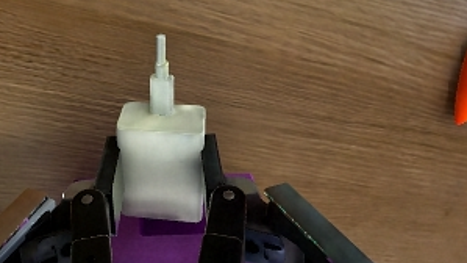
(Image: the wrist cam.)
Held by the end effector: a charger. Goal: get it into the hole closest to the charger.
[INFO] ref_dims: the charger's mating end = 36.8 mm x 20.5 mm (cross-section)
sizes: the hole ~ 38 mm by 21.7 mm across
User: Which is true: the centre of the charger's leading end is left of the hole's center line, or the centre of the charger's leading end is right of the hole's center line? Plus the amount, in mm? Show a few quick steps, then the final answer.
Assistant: Leading end at (163, 216), hole at (178, 219)
Gap along the axis ≈ 2.7 mm
Pushed straight in, it lands at (163, 222)
Its miss has a component of 14.5 px left
Scale that way ≈ 2.09 px/mm
Offset = 14.5 / 2.09 = 6.9 mm
Final answer: Left, 6.9 mm
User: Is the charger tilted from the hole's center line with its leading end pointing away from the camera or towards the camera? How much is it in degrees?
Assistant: Away, 13°
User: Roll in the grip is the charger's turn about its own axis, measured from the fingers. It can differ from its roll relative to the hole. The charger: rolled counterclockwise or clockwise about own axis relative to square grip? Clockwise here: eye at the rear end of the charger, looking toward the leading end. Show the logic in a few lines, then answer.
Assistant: Across its leading end, its midline runs from (149, 215) to (178, 218)
Square in the fingers, that would run from (149, 216) to (178, 216)
So it's rolled about 6° clockwise
Final answer: Clockwise
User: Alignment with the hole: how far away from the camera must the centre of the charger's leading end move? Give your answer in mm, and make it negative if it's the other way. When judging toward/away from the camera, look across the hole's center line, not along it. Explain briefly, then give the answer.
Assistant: Leading end at (163, 216), hole at (178, 219)
Gap along the axis ≈ 2.7 mm
Pushed straight in, it lands at (163, 222)
Its miss has a component of 2.2 px towards the camera
Scale that way ≈ 1.32 px/mm
Offset = 2.2 / 1.32 = 1.7 mm
Final answer: 1.7
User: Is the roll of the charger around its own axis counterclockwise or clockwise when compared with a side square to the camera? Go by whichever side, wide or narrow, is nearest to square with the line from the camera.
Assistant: Clockwise
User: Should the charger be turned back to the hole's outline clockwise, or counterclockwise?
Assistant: counterclockwise
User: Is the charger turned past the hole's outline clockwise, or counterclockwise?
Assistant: clockwise
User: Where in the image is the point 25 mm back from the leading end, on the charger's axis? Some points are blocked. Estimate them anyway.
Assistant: (162, 175)
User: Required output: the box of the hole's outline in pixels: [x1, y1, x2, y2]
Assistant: [138, 204, 221, 236]
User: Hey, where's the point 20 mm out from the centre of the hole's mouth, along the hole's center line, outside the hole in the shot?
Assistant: (177, 180)
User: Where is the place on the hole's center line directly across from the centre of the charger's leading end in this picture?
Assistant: (178, 214)
